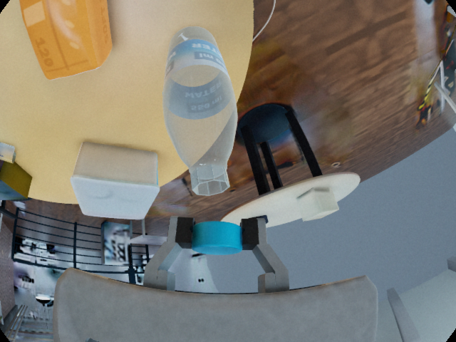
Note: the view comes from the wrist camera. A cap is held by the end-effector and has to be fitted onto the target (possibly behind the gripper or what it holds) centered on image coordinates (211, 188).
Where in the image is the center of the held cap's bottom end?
(217, 228)
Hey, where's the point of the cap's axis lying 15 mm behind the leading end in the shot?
(216, 251)
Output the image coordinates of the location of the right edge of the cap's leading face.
(241, 228)
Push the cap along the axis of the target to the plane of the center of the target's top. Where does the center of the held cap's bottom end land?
(211, 190)
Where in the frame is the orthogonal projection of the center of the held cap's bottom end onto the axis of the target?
(217, 226)
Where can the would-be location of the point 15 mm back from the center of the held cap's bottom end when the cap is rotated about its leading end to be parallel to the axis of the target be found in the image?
(221, 251)
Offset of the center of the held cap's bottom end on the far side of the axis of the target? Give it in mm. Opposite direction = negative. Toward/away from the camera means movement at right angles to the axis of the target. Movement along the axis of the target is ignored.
4.1
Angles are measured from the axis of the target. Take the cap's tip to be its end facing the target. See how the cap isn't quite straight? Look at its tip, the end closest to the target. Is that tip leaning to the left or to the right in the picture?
Right
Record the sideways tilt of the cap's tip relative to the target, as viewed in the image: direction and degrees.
Right, 11.2°
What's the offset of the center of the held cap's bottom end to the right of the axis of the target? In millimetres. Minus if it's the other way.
-0.4
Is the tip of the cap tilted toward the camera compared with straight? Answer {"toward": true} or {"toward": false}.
{"toward": false}
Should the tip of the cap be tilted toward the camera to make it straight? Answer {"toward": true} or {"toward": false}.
{"toward": true}
